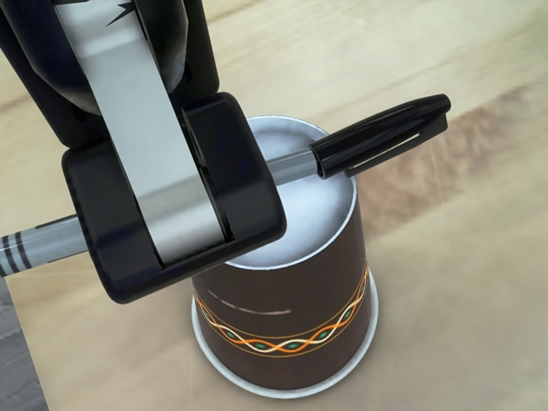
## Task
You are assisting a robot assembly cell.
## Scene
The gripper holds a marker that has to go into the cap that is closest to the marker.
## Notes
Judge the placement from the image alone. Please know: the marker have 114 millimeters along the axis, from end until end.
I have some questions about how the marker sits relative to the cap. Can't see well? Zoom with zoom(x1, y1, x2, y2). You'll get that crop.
zoom(250, 100, 350, 200)
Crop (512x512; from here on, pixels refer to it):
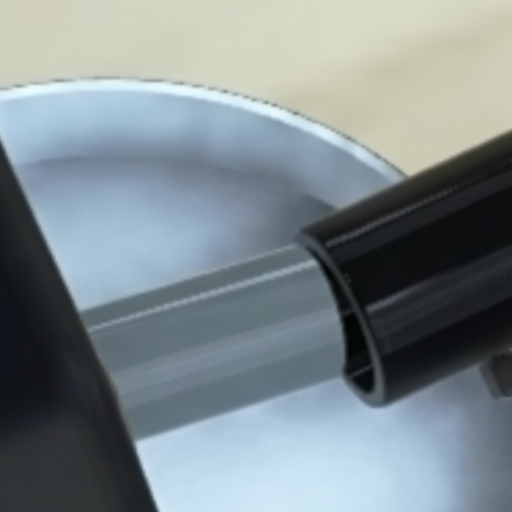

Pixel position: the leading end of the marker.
[314, 312]

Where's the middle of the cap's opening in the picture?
[336, 320]

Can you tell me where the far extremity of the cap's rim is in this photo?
[318, 329]

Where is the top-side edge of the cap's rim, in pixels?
[302, 247]

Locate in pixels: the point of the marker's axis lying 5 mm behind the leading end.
[242, 335]

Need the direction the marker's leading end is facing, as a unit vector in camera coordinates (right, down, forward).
[0.92, -0.30, 0.24]

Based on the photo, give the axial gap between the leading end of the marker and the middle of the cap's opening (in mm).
1.9

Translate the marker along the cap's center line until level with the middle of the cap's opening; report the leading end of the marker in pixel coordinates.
[341, 300]

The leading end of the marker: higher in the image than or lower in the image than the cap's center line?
higher

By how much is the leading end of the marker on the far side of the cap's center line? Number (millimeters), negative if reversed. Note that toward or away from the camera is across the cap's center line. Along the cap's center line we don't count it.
-3.0

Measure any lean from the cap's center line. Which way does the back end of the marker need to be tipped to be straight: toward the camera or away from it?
The back end needs to be tipped away from the camera.

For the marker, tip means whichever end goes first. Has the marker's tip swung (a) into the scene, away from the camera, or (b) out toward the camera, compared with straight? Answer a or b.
a

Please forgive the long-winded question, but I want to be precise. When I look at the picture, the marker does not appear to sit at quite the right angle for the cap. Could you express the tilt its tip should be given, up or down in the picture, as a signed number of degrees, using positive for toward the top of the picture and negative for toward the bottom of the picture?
+7°

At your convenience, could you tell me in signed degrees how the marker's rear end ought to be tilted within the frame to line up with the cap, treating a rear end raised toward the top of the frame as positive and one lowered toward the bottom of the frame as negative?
-7°
